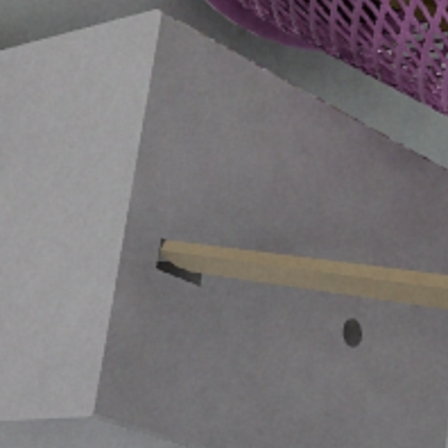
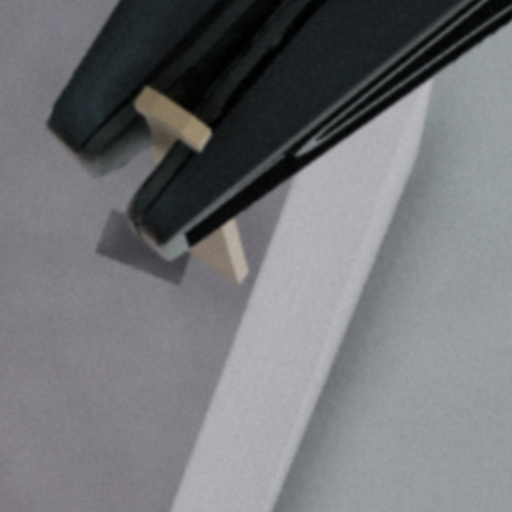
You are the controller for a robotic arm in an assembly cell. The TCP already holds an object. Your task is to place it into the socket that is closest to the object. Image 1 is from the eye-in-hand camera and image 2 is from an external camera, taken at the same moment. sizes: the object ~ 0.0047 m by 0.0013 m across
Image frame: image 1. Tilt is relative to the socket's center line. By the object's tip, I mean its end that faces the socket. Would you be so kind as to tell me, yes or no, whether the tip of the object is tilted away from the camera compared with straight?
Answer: Yes
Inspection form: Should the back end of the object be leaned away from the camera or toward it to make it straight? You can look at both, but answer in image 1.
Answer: The back end should be leaned 10° away from the camera.
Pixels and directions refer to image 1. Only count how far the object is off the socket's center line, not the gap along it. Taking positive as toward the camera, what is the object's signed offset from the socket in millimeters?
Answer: +7 mm
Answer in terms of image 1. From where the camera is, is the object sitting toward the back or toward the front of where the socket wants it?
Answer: front
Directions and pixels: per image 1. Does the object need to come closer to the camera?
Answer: No.
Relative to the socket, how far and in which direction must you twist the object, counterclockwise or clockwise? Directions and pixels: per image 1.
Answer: Twist it 13° counterclockwise.
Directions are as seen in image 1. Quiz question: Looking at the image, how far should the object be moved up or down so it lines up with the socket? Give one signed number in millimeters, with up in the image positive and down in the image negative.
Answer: -1 mm
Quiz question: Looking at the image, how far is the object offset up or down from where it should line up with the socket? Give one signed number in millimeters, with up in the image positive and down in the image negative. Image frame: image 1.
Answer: +1 mm
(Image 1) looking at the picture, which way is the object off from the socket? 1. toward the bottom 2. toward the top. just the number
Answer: 2
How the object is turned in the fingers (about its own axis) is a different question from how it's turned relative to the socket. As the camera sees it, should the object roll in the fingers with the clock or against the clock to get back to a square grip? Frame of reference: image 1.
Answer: with the clock
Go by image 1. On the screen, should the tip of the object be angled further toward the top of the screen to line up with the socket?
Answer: No
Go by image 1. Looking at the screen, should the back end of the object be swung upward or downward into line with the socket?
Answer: upward
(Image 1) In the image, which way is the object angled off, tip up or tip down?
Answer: Tip up
